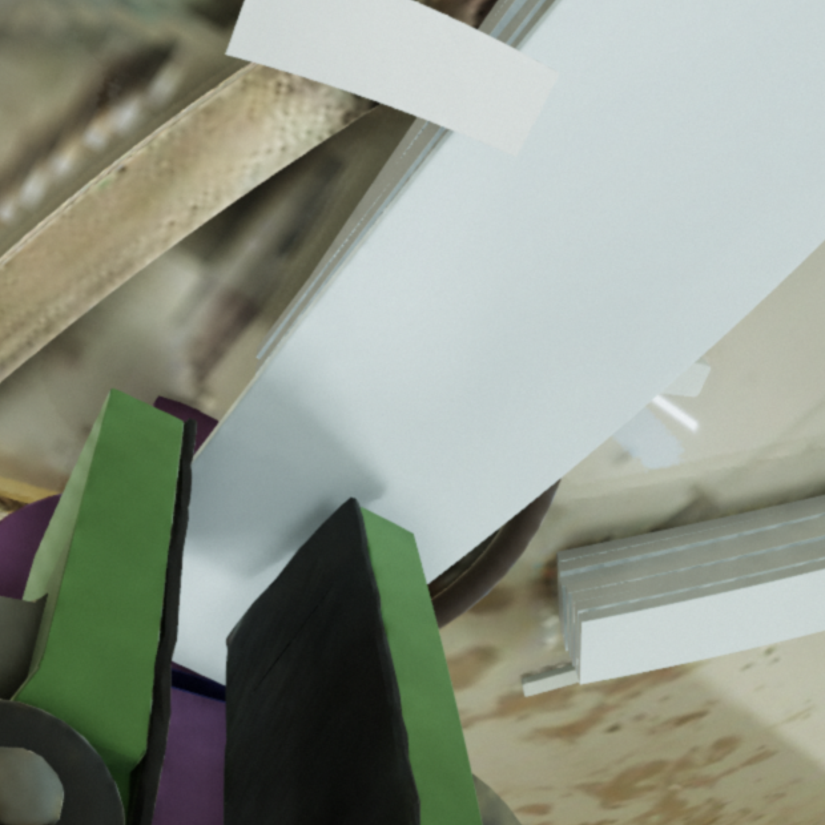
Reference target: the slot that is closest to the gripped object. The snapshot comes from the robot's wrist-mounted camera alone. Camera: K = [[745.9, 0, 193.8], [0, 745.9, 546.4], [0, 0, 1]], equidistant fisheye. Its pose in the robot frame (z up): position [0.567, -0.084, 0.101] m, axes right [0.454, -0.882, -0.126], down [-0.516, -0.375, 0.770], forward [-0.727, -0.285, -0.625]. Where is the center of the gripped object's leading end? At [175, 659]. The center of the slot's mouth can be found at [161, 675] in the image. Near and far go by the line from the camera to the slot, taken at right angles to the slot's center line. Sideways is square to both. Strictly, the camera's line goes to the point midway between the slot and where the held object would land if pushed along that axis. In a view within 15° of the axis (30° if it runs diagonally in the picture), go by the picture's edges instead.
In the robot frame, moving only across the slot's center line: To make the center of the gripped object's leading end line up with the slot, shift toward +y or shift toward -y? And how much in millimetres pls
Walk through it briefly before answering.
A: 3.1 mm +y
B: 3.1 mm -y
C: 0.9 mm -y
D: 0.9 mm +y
Move toward the bottom of the picture ≈ 0.3 mm, along [0.00, -0.84, 0.54]
Move further from the camera ≈ -2.1 mm, along [0.00, -0.54, -0.84]
y: 0.3 × -0.84 + -2.1 × -0.54 = 0.9 mm
Answer: D
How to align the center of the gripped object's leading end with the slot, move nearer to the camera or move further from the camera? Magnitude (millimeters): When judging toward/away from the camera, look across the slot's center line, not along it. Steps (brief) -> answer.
Leading end at [175, 659], slot at [161, 675]
Gap along the axis ≈ 2.2 mm
Pushed straight in, it lands at [168, 665]
Its miss has a component of 11.8 px further from the camera
Scale that way ≈ 5.71 px/mm
Offset = 11.8 / 5.71 = 2.1 mm
Answer: 2.1 mm nearer
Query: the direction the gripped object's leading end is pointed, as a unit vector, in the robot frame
[-1.00, 0.02, 0.08]
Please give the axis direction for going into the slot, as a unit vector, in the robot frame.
[-1.00, 0.00, 0.00]
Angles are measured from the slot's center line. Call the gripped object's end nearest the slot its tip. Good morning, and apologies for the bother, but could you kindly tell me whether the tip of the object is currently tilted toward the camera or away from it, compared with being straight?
Toward
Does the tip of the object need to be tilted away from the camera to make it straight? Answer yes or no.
yes
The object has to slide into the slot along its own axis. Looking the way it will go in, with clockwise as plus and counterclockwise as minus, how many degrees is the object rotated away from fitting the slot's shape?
+8°
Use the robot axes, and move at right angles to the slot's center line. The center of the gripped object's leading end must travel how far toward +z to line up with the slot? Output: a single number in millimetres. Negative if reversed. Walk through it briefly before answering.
Move toward the bottom of the picture ≈ 0.3 mm, along [0.00, -0.84, 0.54]
Move further from the camera ≈ -2.1 mm, along [0.00, -0.54, -0.84]
z: 0.3 × 0.54 + -2.1 × -0.84 = 1.9 mm
Answer: 1.9
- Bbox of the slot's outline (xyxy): [54, 634, 257, 710]
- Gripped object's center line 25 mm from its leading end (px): [273, 561]
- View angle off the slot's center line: 35°
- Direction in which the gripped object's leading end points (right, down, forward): [-0.48, 0.56, 0.67]
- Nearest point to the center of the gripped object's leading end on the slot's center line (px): [168, 668]
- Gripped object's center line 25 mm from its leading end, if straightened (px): [268, 572]
